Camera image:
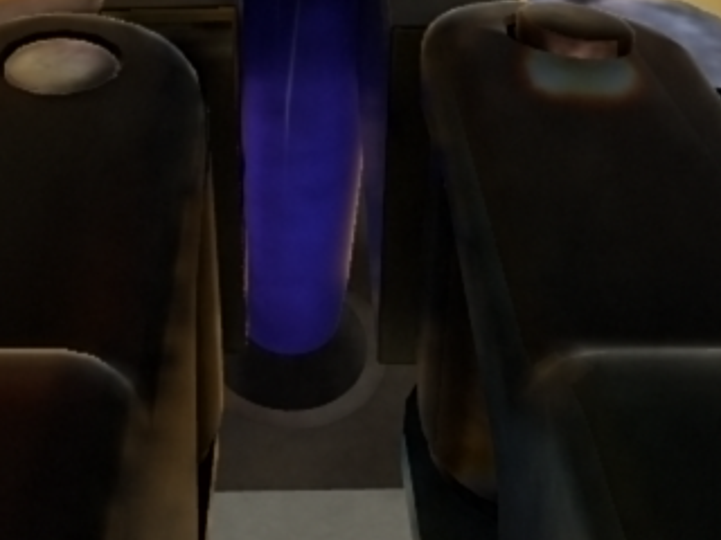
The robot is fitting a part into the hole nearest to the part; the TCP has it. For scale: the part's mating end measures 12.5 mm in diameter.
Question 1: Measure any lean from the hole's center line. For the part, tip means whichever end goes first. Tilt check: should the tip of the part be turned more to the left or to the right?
left

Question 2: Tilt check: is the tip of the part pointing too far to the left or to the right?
right

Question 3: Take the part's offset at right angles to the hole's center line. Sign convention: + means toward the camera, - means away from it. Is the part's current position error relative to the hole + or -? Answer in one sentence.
The error is -.

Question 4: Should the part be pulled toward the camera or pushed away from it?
pulled

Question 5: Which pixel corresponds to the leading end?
(290, 314)

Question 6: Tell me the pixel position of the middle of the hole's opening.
(286, 340)

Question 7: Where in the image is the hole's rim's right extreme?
(367, 352)

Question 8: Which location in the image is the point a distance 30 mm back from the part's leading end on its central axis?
(295, 73)

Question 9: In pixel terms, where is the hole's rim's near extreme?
(277, 410)

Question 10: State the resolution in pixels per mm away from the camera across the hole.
8.4

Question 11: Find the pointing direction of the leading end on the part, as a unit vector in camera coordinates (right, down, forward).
[0.00, 0.81, 0.58]

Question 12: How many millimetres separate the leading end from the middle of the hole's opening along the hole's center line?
3 mm

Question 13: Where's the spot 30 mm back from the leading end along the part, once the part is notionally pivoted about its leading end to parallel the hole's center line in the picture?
(320, 74)

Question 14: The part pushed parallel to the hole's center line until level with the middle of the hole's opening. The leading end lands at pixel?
(287, 335)
